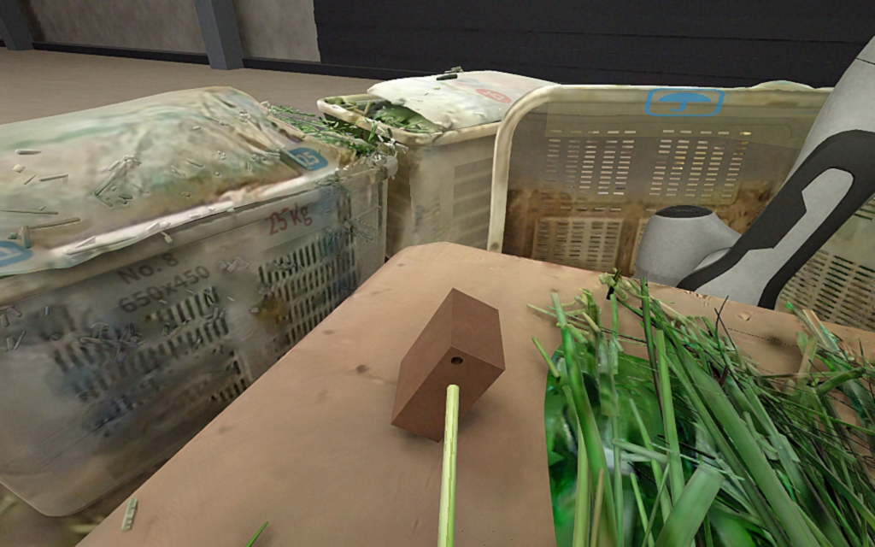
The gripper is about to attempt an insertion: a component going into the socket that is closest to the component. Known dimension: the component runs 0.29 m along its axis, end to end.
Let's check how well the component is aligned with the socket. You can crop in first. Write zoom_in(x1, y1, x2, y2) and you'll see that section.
zoom_in(360, 280, 550, 470)
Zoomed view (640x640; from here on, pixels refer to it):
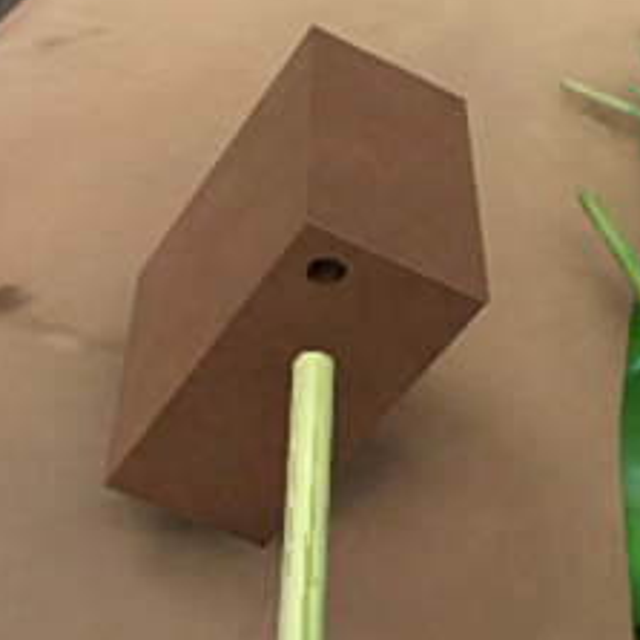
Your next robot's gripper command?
Shift the component 1.4 mm to the right and 7.2 mm away from the viewer. Then guide it straight in.
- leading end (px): (314, 357)
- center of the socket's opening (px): (326, 271)
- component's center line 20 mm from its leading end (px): (308, 493)
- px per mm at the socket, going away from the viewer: 5.3
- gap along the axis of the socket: 22.3 mm
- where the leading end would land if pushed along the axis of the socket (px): (316, 232)
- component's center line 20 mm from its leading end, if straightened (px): (311, 495)
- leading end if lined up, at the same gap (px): (324, 398)
